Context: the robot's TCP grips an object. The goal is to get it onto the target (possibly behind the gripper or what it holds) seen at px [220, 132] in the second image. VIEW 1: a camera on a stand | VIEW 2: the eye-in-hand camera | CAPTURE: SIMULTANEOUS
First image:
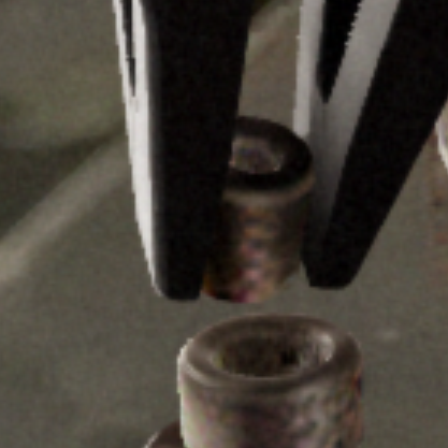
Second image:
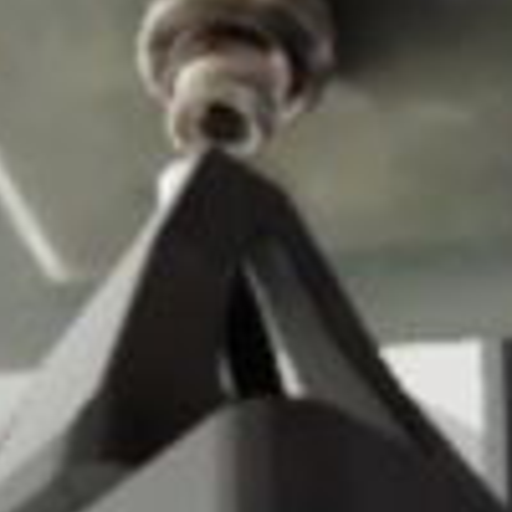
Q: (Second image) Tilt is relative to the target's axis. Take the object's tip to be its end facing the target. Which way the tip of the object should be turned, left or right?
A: It should be turned to the right.
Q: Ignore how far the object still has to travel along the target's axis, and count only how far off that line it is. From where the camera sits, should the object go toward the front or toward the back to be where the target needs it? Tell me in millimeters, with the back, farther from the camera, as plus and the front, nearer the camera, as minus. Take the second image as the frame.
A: -2.2 mm
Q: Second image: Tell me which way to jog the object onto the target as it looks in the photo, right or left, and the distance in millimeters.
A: Right, 1.6 millimeters
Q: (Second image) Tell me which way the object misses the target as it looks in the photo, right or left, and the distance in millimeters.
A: Left, 1.6 millimeters
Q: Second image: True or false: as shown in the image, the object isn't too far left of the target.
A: False
